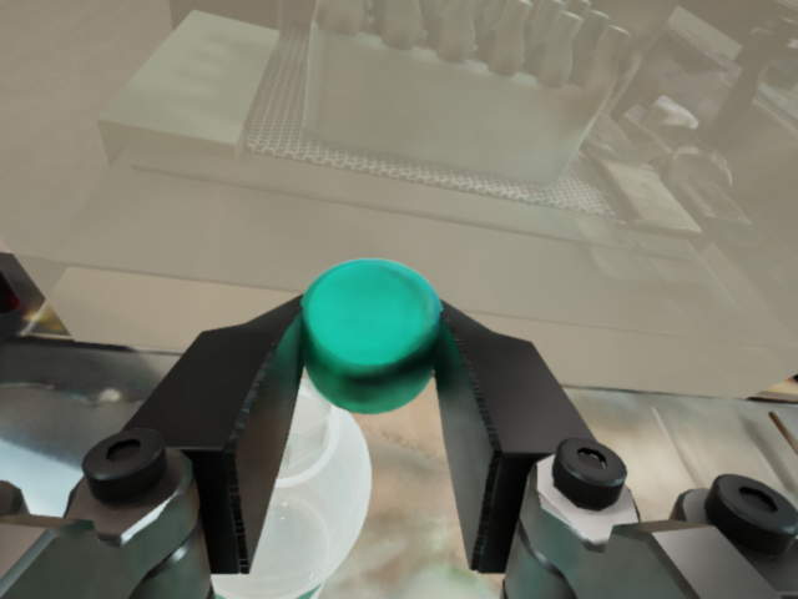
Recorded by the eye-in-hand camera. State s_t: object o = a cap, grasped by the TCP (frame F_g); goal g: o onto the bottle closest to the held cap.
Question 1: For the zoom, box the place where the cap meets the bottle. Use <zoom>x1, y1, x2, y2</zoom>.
<zoom>100, 190, 490, 580</zoom>
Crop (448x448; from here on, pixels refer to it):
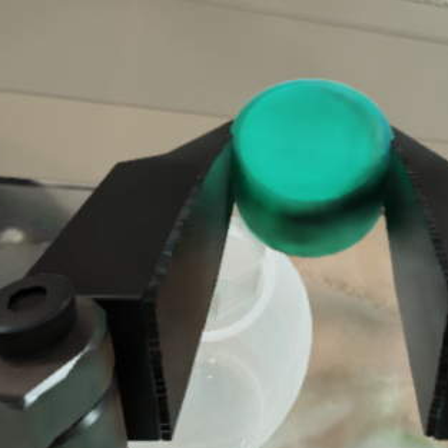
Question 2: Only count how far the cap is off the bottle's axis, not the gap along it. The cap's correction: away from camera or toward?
Toward the camera.
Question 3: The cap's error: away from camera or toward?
Away from the camera.
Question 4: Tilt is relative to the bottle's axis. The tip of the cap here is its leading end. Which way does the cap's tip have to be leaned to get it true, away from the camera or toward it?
Toward
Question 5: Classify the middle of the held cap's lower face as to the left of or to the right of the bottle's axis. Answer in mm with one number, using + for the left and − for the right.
-18
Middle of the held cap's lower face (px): (310, 186)
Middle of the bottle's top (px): (212, 238)
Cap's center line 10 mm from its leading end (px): (311, 160)
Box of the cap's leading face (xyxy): [234, 127, 384, 258]
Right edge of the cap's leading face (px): (385, 196)
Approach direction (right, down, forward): [-0.24, 0.66, 0.72]
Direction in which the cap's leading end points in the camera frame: [-0.07, 0.60, 0.79]
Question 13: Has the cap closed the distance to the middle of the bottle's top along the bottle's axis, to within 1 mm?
No
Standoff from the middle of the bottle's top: 16 mm
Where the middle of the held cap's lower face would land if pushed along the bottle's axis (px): (297, 226)
